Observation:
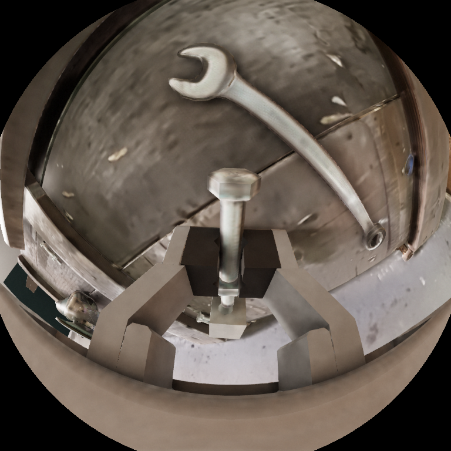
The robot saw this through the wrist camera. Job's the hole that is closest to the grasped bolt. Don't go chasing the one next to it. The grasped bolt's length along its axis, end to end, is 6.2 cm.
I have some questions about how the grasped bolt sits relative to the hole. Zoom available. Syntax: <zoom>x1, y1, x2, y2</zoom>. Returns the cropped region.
<zoom>180, 270, 280, 370</zoom>
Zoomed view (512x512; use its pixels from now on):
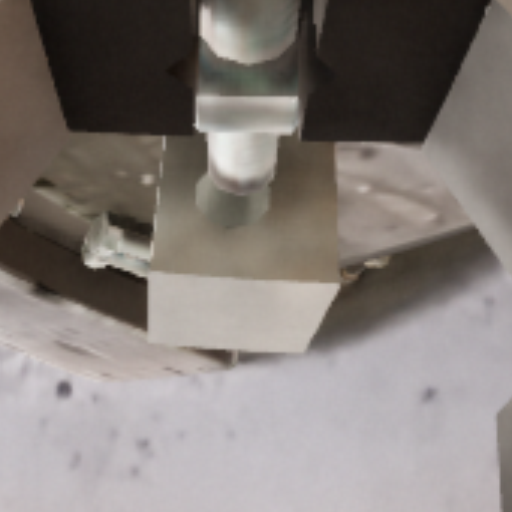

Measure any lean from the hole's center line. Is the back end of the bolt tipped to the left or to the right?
left

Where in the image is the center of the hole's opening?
[232, 195]

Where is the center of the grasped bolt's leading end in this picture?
[241, 171]

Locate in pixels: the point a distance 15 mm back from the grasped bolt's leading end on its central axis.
[245, 83]

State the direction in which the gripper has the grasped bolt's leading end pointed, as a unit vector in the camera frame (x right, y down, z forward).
[-0.02, 0.83, 0.56]

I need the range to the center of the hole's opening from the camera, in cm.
8.7 cm

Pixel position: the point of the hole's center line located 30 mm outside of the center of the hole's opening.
[267, 6]

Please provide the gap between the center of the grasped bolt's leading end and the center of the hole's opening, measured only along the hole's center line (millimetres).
3.6 mm

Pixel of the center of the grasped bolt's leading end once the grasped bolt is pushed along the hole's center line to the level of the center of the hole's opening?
[237, 188]

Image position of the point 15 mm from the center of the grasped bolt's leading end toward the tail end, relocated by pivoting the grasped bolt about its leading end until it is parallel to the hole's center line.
[257, 85]
